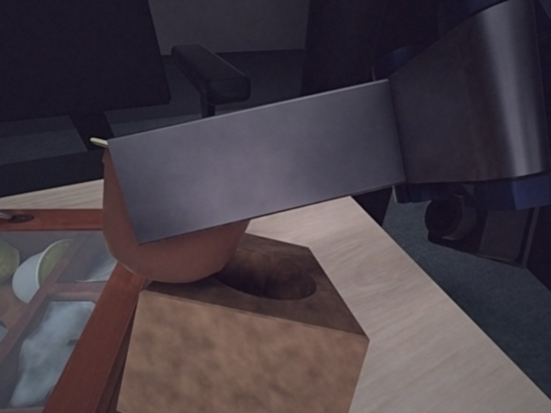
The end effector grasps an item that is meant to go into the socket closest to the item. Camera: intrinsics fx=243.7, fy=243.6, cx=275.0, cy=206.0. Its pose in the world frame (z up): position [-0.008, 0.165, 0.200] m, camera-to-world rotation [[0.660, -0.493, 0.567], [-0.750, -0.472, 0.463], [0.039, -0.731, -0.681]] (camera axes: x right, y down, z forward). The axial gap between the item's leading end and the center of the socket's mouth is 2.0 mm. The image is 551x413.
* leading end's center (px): [165, 270]
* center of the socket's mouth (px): [261, 270]
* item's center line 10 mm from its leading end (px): [173, 241]
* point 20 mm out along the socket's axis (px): [272, 226]
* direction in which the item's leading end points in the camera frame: [-0.28, 0.96, 0.02]
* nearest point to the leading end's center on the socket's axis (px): [262, 266]

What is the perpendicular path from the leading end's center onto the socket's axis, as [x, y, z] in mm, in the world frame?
[32.5, -12.7, -20.5]

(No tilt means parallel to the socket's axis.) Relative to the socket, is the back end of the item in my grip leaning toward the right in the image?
Yes

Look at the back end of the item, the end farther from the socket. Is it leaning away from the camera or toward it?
Away

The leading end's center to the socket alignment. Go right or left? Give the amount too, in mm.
34.3 mm right

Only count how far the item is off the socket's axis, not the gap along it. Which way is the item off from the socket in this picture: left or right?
left

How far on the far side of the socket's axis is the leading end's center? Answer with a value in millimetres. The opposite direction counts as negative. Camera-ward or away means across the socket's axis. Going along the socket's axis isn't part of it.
-21.5

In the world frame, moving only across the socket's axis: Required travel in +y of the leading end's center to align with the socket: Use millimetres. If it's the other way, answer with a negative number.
-12.7
